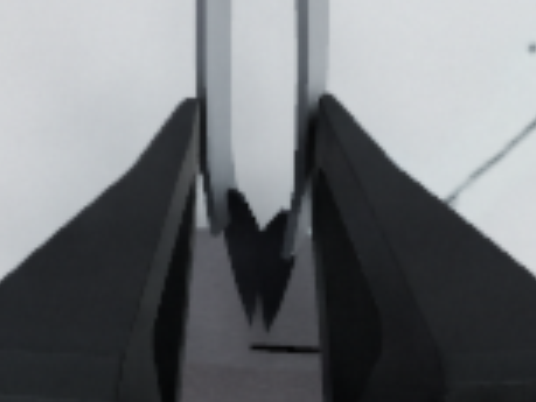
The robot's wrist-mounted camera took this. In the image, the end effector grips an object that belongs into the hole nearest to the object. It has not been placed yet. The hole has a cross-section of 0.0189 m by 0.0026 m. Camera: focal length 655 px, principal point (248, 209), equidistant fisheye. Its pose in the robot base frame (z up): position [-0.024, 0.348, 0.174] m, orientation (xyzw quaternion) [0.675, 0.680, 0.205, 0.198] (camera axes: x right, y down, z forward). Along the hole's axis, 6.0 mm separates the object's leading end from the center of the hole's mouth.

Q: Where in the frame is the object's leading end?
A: (258, 332)
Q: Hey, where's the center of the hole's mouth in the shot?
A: (286, 349)
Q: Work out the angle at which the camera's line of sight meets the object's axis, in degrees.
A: 43 degrees
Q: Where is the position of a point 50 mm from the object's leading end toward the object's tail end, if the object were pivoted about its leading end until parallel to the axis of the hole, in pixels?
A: (263, 153)
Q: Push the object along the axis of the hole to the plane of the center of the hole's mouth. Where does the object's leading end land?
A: (258, 349)
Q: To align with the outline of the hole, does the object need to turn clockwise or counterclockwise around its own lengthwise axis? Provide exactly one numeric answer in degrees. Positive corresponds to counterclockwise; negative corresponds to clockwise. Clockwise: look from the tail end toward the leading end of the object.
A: +27
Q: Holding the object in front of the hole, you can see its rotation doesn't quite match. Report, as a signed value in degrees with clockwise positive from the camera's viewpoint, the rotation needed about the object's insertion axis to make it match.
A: -27 degrees
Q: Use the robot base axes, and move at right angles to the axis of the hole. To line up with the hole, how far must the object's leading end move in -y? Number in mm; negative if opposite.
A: -7.3
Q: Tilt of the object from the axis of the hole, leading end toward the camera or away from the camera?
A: away
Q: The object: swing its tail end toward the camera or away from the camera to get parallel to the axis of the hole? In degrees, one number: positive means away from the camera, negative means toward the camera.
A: +3
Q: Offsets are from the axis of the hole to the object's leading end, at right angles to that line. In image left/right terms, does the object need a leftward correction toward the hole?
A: No
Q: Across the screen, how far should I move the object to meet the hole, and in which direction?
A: 7.3 mm to the right
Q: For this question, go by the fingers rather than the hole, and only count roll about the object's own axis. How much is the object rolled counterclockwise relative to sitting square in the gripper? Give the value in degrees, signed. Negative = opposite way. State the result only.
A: -33
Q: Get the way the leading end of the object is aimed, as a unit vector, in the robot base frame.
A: [1.00, 0.01, -0.06]
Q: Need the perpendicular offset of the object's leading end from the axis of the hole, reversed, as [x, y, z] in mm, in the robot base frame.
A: [0.0, 7.3, 0.1]
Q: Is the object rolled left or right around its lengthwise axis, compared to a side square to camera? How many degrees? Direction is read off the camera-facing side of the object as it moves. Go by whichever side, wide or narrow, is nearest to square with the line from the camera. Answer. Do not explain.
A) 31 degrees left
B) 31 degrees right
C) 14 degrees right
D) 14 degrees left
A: A
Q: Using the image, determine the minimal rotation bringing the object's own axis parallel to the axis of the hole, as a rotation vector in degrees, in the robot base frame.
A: [0, -3, 0]
